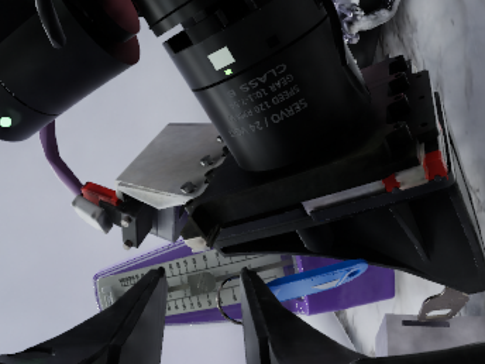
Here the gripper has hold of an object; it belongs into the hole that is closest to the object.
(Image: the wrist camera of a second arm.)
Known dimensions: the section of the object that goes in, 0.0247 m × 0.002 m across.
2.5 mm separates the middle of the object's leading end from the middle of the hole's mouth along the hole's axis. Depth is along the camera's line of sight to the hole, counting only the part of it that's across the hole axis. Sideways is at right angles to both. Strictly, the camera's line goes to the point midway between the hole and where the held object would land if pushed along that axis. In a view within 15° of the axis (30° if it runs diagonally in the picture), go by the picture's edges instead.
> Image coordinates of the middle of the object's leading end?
(434, 319)
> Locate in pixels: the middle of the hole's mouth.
(426, 323)
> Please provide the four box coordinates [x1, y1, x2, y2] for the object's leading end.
[415, 316, 451, 322]
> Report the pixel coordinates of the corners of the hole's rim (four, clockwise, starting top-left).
(401, 319), (449, 321), (449, 327), (402, 325)
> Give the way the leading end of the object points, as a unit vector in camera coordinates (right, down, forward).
[-0.05, 0.81, 0.59]
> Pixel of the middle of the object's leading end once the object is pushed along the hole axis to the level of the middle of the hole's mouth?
(432, 322)
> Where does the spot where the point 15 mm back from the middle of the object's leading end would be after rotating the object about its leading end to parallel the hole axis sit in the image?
(443, 301)
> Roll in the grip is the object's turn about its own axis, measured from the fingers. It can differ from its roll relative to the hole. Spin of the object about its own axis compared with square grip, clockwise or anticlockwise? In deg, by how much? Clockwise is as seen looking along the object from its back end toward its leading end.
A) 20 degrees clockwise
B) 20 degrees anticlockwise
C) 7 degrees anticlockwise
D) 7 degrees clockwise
B
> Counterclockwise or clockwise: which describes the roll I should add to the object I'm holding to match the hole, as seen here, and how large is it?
Clockwise, 11°.
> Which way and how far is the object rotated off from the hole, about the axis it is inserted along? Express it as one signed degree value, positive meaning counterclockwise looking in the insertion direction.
+11°
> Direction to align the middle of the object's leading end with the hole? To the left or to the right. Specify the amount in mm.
left, 2.8 mm
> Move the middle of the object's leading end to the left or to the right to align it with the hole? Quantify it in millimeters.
left, 2.8 mm
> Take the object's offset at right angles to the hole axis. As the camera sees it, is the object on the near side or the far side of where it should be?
the far side
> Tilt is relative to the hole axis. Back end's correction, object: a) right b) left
b
